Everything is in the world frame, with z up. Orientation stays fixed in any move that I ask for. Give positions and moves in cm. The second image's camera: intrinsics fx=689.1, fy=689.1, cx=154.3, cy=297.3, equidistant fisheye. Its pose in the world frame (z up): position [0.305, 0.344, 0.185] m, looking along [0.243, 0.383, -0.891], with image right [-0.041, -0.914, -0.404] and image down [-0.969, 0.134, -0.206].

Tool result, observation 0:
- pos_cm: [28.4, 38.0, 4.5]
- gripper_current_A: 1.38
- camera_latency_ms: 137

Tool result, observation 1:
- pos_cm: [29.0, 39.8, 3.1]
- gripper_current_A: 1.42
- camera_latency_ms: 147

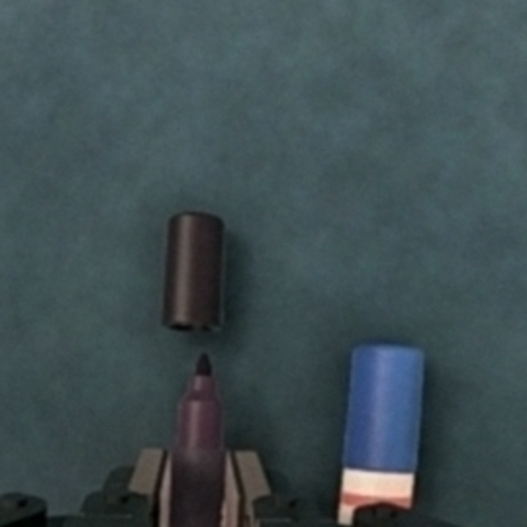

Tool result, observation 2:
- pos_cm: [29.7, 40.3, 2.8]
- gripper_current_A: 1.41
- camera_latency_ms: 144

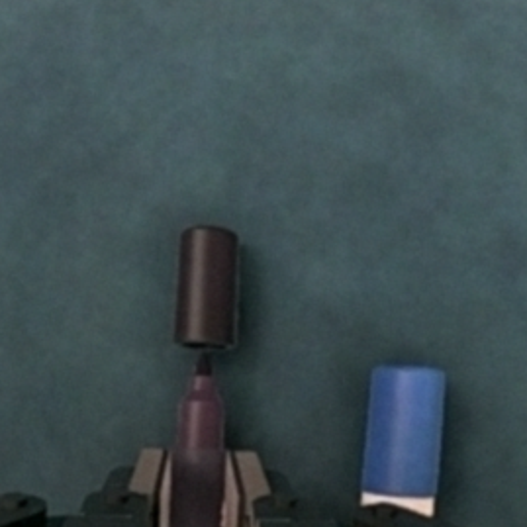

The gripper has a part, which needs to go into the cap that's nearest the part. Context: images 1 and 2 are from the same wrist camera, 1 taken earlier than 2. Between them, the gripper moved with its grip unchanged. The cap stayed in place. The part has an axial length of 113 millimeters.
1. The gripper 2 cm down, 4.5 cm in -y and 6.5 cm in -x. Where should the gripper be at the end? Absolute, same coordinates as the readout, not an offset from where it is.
[23.2, 35.8, 0.8]
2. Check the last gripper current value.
1.41 A
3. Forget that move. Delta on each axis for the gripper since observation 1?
[0.7, 0.5, -0.3]
